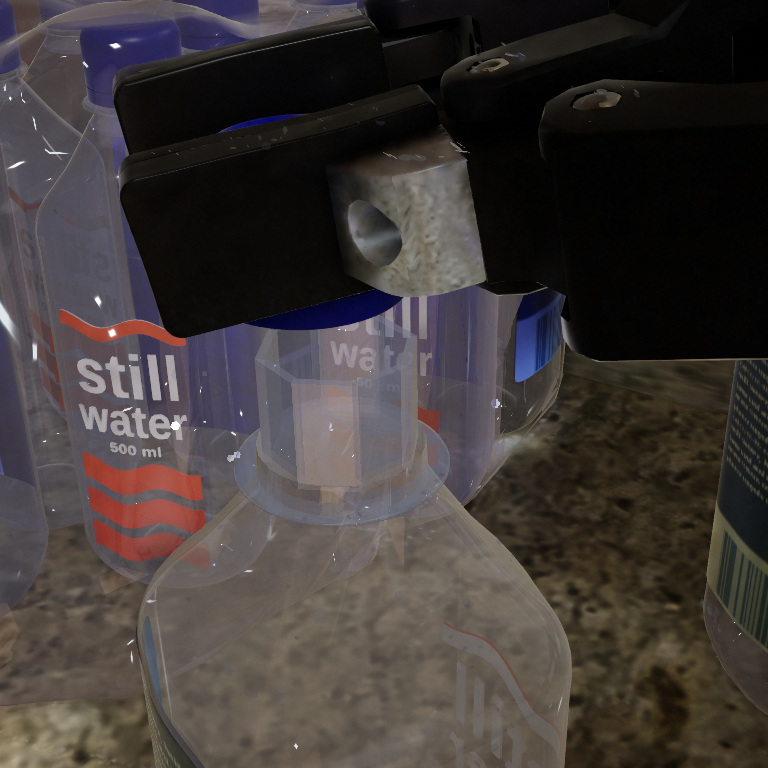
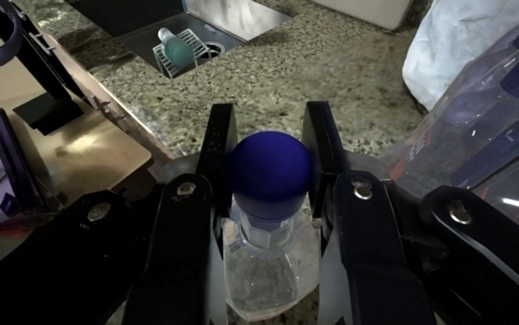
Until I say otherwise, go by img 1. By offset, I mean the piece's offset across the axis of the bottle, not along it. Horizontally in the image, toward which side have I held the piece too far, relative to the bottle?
The left.
